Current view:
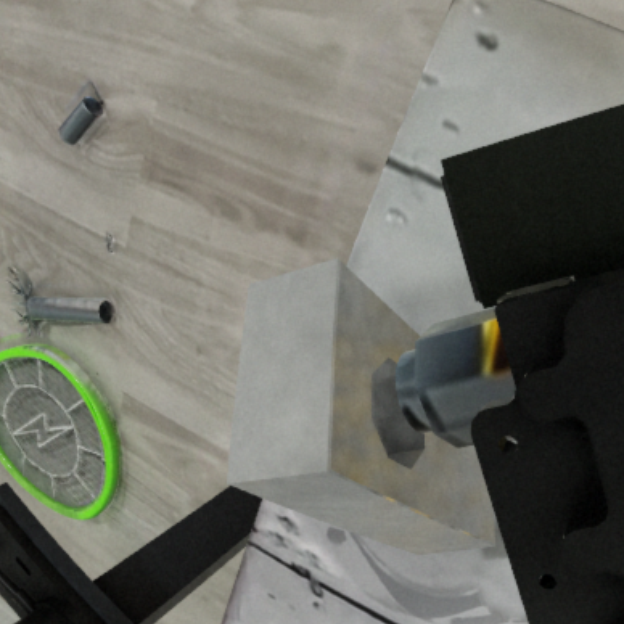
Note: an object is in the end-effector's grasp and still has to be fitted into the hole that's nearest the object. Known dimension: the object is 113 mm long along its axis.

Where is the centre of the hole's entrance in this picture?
[399, 413]
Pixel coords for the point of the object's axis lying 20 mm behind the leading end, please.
[489, 375]
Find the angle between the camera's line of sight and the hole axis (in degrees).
64°
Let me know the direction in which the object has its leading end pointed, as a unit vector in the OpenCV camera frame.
[-0.91, 0.28, 0.29]
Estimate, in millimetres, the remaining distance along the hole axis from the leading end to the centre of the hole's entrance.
15 mm
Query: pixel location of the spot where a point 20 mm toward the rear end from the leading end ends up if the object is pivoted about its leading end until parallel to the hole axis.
[489, 376]
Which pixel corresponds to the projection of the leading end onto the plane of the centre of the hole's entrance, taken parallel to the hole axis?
[363, 402]
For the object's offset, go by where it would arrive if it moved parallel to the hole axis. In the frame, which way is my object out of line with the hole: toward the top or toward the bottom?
top
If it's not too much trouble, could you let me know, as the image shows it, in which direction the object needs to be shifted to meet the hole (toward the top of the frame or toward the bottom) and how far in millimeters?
Toward the bottom of the frame, 5 mm
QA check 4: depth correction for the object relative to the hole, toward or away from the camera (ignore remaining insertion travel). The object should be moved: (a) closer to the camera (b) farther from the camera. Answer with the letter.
b
